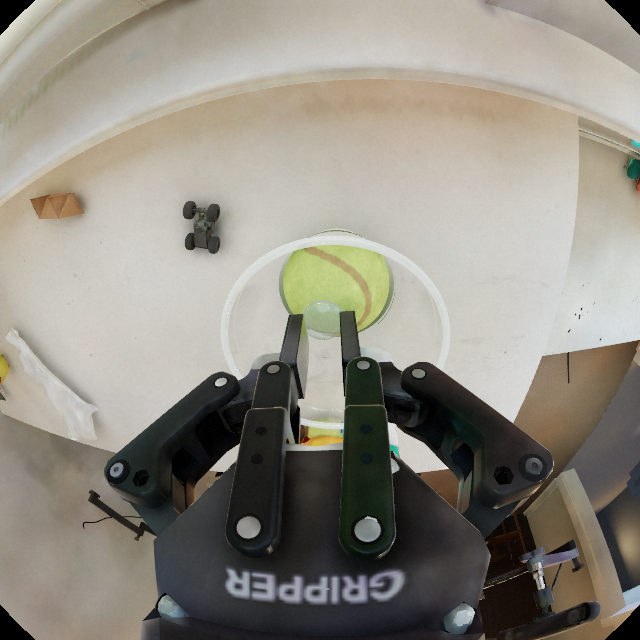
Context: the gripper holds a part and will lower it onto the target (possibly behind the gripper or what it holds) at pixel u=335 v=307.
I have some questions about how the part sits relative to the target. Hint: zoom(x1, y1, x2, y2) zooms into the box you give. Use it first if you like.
zoom(270, 270, 380, 380)
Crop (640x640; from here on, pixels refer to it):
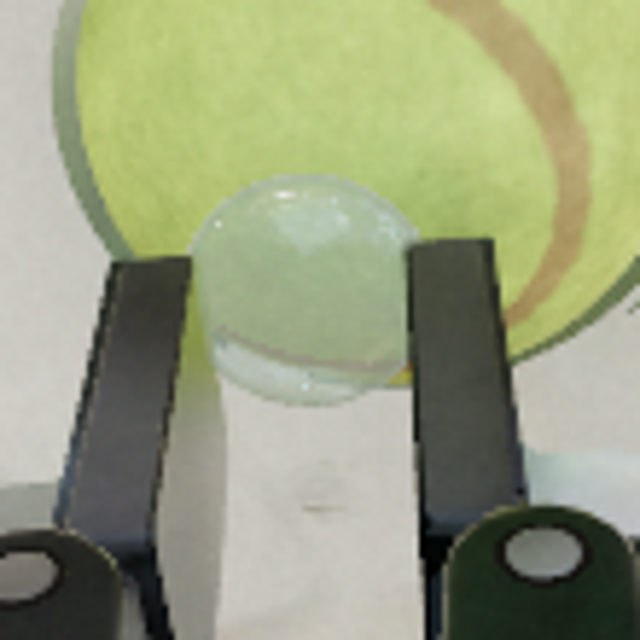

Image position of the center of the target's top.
(383,218)

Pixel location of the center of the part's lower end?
(308,276)

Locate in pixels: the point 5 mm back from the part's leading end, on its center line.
(307,305)

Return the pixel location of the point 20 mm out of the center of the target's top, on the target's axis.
(380,337)

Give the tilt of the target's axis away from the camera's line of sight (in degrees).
28°

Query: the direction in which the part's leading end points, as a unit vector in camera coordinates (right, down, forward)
[0.03, -0.47, 0.88]

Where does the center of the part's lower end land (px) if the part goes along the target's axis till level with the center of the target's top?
(314,216)

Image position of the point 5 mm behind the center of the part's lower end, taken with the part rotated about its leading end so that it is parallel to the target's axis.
(305,307)
